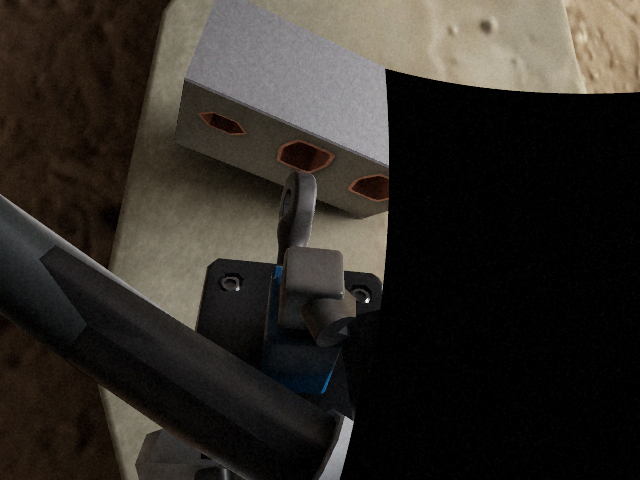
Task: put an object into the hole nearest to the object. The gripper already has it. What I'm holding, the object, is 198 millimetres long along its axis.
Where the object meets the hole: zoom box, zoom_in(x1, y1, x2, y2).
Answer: zoom_in(220, 110, 370, 260)
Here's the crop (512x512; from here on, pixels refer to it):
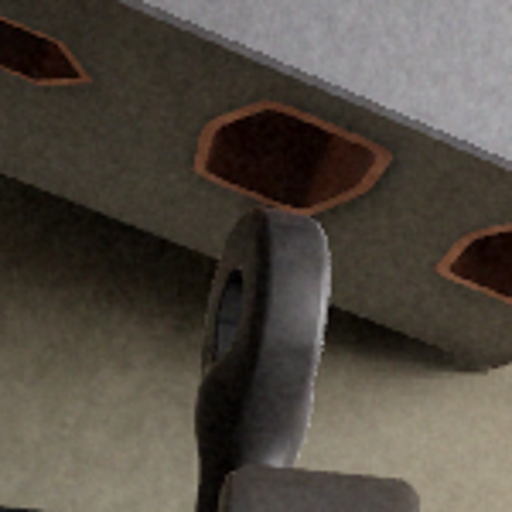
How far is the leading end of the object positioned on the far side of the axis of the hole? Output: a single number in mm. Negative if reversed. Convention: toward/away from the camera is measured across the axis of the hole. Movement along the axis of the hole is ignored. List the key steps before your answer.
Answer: Leading end at (277, 212), hole at (283, 161)
Gap along the axis ≈ 6.9 mm
Pushed straight in, it lands at (302, 136)
Its miss has a component of 30.0 px to the near side
Scale that way ≈ 3.67 px/mm
Offset = 30.0 / 3.67 = 8.2 mm
Final answer: -8.2
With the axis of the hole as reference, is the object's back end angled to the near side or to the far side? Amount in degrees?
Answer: 4° to the far side
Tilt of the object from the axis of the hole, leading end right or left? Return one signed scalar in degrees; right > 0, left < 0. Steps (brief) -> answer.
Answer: Leading end at (277, 212)
10 mm back along its center line: (264, 331)
If it were straight, that would be at (239, 323)
The difference has a component of 26.5 px right
At about 12.21 px/mm, that's 26.5 / 12.21 = 2.2 mm
Its back end leans asin(2.2 / 10) = 13° that way, so its leading end points left
Final answer: -13
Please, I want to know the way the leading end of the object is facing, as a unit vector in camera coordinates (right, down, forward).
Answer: [0.10, -0.99, 0.09]
